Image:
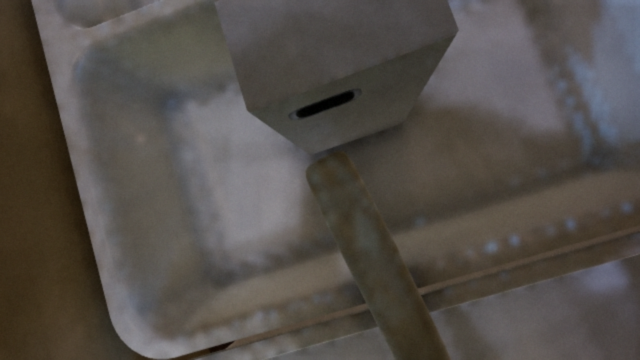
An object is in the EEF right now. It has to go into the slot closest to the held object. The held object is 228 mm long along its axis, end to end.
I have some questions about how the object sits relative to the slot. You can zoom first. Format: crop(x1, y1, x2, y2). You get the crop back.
crop(210, 40, 510, 340)
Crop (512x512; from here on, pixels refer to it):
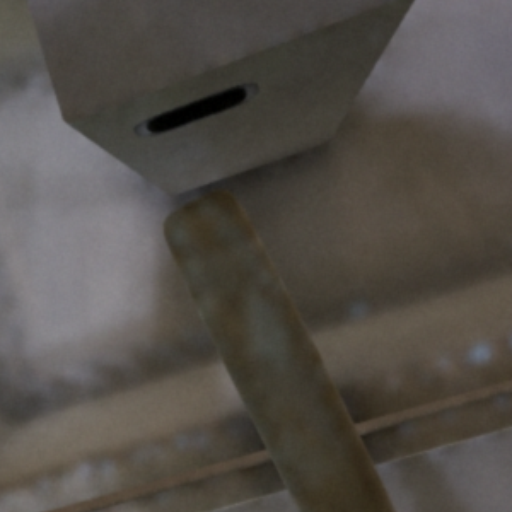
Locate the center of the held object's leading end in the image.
[192, 202]
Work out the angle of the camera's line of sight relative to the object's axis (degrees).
73
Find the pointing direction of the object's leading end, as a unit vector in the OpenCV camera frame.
[-0.42, -0.88, 0.23]
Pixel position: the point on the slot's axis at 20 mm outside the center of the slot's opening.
[234, 227]
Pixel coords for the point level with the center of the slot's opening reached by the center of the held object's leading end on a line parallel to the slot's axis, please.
[171, 134]
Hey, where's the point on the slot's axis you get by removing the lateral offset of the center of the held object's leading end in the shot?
[220, 185]
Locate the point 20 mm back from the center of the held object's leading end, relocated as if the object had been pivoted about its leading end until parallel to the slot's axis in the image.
[228, 310]
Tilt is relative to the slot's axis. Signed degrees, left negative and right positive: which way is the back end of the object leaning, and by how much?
+8°
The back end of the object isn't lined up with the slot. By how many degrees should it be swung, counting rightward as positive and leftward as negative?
-8°
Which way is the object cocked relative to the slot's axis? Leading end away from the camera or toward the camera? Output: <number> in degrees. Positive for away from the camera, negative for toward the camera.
+8
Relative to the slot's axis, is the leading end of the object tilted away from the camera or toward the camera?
Away
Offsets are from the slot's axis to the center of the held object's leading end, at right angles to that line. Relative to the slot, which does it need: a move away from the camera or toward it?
toward
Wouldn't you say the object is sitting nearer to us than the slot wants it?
No
